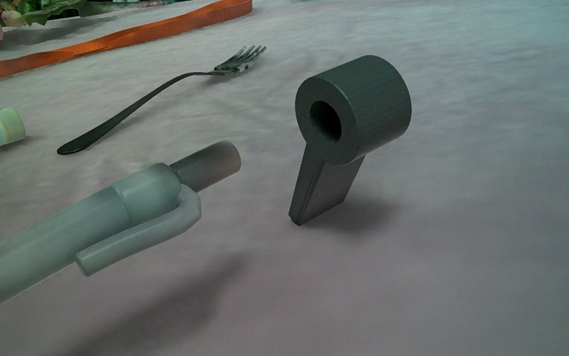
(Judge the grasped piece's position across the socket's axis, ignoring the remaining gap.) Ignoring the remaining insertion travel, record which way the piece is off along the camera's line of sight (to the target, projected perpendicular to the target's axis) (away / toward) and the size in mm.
Away, 4.5 mm
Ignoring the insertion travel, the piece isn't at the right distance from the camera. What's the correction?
Bring it closer to the camera.
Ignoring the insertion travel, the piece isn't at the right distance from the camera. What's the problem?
It's too far from the camera.
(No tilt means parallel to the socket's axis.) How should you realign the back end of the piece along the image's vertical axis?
Tilt it up
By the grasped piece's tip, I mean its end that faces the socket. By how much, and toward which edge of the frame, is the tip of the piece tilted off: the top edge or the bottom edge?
3° toward the top edge
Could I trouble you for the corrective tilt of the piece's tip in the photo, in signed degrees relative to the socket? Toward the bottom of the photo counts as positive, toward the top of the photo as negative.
+3°
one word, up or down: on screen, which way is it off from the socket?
up
